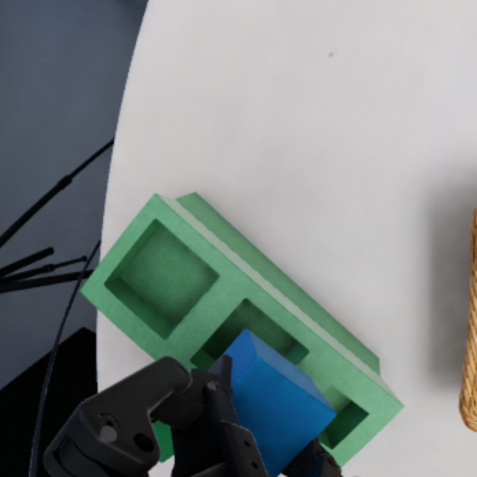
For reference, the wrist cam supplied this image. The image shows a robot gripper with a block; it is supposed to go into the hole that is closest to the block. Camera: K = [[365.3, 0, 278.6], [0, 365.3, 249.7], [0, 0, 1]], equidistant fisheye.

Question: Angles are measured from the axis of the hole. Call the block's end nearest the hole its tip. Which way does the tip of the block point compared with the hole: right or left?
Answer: Left
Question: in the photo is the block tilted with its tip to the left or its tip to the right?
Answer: left
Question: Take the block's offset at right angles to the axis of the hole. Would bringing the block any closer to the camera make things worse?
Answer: No
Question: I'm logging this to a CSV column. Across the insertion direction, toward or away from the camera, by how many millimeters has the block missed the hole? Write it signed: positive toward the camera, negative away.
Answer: -14.2
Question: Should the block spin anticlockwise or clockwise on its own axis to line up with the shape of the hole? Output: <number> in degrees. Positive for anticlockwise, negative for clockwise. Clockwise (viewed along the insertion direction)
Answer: 0
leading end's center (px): [250, 385]
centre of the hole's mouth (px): [249, 356]
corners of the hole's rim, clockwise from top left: [245, 297], [310, 351], [253, 410], [188, 360]
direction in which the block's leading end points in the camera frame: [-0.19, -0.05, 0.98]
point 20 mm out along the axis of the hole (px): [248, 370]
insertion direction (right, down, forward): [-0.06, -0.07, 1.00]
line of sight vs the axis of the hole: 21°
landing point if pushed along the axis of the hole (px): [250, 379]
